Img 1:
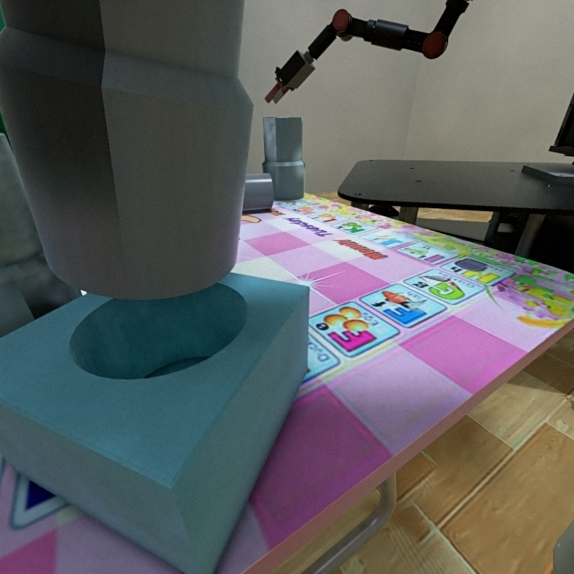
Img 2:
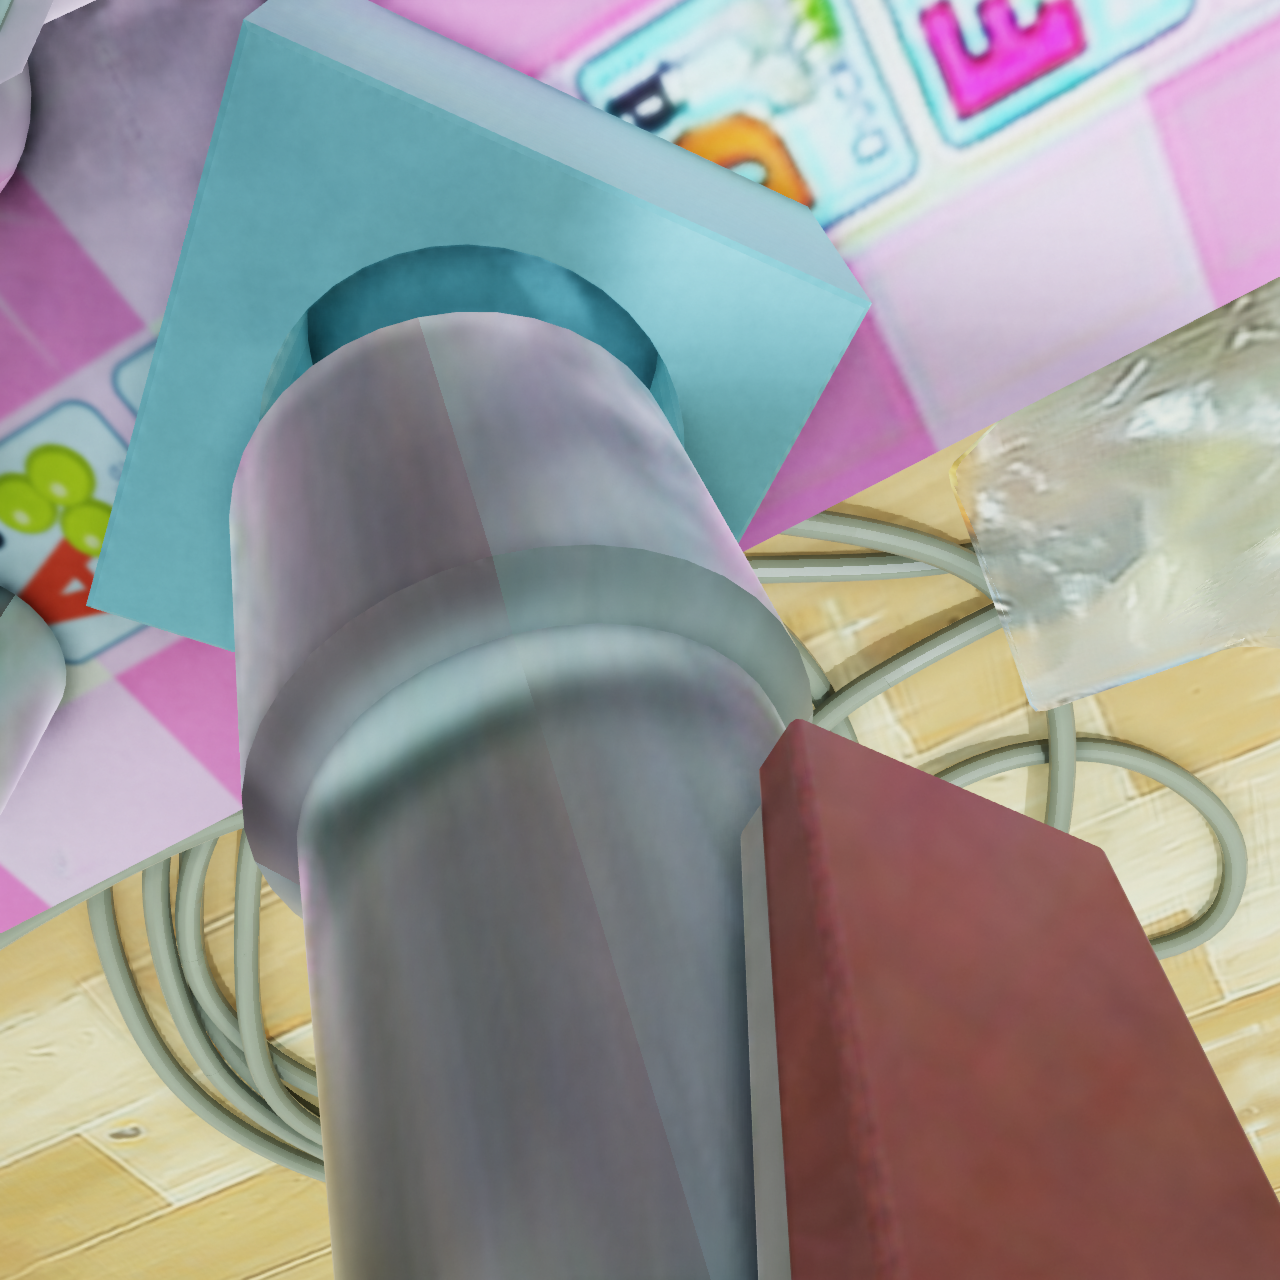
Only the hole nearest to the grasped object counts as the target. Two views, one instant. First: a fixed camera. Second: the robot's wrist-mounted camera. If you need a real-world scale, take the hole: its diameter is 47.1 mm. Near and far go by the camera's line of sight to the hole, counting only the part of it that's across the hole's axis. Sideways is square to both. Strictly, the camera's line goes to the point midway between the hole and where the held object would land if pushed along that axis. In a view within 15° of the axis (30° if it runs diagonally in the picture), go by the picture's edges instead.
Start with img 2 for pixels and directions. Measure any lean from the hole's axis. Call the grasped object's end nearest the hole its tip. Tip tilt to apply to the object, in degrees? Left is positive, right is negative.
-12.1°
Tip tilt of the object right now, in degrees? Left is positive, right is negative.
+12.1°
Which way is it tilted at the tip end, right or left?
left
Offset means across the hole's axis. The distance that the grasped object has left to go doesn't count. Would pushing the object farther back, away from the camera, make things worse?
No
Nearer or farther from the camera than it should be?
nearer
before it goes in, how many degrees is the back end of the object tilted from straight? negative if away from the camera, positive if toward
-4.4°
